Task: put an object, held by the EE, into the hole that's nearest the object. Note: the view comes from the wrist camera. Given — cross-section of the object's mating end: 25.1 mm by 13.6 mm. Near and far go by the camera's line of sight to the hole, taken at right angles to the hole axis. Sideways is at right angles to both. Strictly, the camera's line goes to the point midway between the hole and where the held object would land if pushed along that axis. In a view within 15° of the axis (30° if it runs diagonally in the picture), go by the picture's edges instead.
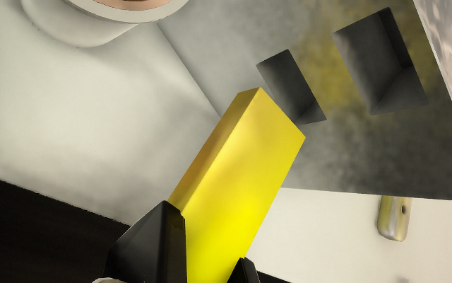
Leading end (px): [272, 113]
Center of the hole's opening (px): [290, 91]
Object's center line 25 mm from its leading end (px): [235, 175]
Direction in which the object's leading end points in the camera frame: [0.50, -0.79, 0.36]
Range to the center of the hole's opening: 10.9 cm
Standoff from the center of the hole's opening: 9 mm
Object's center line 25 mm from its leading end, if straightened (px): [226, 162]
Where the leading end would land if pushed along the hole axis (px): [286, 98]
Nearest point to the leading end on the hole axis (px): [276, 106]
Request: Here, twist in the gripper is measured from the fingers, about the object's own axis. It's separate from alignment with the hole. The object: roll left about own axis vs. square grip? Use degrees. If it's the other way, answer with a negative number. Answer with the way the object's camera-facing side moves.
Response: -0.5
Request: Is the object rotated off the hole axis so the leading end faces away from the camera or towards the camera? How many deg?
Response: 7.8 degrees towards
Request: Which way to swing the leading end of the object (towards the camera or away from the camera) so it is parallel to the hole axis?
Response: Away
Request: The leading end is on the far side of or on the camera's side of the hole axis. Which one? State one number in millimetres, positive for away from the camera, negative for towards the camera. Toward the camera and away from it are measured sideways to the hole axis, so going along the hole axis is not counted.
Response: +4
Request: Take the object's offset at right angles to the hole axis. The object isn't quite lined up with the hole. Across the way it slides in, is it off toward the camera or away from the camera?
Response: away
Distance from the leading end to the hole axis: 4 mm
